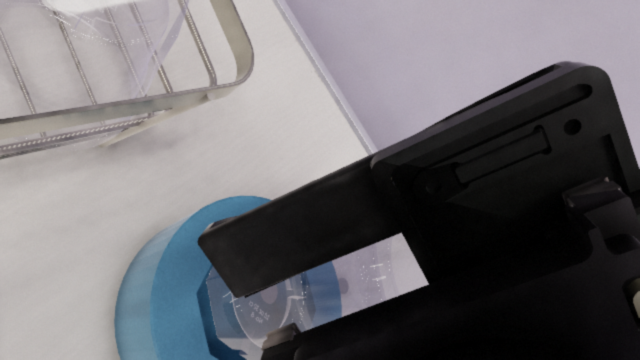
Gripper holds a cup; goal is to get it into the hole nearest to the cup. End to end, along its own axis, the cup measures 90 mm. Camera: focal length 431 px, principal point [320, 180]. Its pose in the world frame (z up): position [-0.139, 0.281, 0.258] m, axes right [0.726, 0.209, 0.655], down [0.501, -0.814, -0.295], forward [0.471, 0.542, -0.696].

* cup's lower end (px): [256, 292]
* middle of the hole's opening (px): [261, 302]
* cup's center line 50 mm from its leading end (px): [340, 279]
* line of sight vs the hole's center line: 34.1°
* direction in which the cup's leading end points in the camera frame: [-0.81, 0.26, 0.52]
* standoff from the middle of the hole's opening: 19.2 mm
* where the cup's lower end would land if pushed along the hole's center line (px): [237, 296]
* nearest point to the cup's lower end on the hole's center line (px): [282, 298]
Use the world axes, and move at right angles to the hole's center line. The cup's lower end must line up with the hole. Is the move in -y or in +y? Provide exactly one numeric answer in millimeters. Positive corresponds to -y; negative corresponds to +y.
-2.8
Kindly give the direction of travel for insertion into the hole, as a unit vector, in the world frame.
[0.00, 0.00, -1.00]
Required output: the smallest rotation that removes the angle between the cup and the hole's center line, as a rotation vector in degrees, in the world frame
[5, -12, 0]
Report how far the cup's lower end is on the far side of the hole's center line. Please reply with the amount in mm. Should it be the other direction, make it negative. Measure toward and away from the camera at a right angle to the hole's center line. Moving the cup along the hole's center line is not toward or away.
-15.2
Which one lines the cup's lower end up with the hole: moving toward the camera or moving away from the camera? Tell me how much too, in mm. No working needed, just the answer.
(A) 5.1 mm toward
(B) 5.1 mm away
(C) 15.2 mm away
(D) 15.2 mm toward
C
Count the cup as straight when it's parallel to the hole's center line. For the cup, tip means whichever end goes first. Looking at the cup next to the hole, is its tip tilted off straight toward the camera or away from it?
Its tip is tilted off toward the camera.
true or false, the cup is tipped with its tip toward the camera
true
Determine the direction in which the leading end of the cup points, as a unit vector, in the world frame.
[-0.22, -0.09, -0.97]
